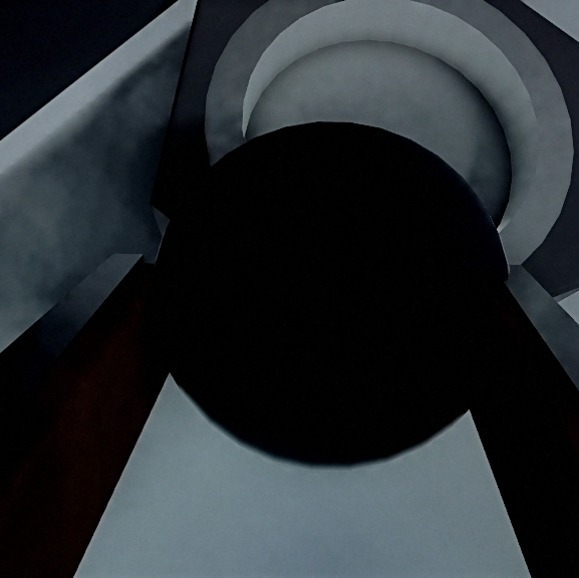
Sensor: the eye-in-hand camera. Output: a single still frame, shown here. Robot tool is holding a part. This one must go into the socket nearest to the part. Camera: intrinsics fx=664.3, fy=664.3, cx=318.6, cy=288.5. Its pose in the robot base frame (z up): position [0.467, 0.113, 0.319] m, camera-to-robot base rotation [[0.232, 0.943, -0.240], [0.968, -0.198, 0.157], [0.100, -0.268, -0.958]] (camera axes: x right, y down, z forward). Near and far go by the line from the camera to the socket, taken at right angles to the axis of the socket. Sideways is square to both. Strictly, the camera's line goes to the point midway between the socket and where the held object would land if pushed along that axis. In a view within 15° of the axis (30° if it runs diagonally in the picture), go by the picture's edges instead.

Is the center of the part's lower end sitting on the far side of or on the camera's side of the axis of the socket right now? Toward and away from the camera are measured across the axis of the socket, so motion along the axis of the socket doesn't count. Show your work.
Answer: Lower end at [329, 316], socket at [393, 124]
Gap along the axis ≈ 4.3 mm
Pushed straight in, it lands at [326, 322]
Its miss has a component of 208.3 px towards the camera
Scale that way ≈ 5.84 px/mm
Offset = 208.3 / 5.84 = 35.7 mm
Answer: Camera's side
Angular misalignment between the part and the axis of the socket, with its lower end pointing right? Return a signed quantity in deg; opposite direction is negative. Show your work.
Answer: Lower end at [329, 316]
20 mm back along its center line: [332, 272]
If it were straight, that would be at [349, 276]
The difference has a component of 17.6 px left
At about 8.66 px/mm, that's 17.6 / 8.66 = 2.0 mm
Its tail end leans asin(2.0 / 20) = 6° that way, so its lower end points right
Answer: 6
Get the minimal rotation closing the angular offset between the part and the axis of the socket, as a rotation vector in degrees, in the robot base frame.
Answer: [-5, 3, 0]
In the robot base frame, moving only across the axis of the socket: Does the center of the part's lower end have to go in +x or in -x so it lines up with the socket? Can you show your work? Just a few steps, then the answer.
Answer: Move right ≈ -2.8 mm, along [0.59, 0.80, 0.00]
Move away from the camera ≈ 35.7 mm, along [-0.80, 0.59, 0.00]
x: -2.8 × 0.59 + 35.7 × -0.8 = -30.2 mm
Answer: -x
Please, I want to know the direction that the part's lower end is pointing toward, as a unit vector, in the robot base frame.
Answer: [0.05, 0.09, -0.99]
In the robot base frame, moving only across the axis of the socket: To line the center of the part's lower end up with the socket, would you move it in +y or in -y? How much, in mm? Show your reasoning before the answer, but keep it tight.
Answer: Move right ≈ -2.8 mm, along [0.59, 0.80, 0.00]
Move away from the camera ≈ 35.7 mm, along [-0.80, 0.59, 0.00]
y: -2.8 × 0.8 + 35.7 × 0.59 = 18.8 mm
Answer: 18.8 mm +y
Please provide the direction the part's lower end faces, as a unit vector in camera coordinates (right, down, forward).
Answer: [0.00, 0.29, 0.96]
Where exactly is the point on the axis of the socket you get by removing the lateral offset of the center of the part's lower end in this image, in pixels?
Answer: [399, 110]
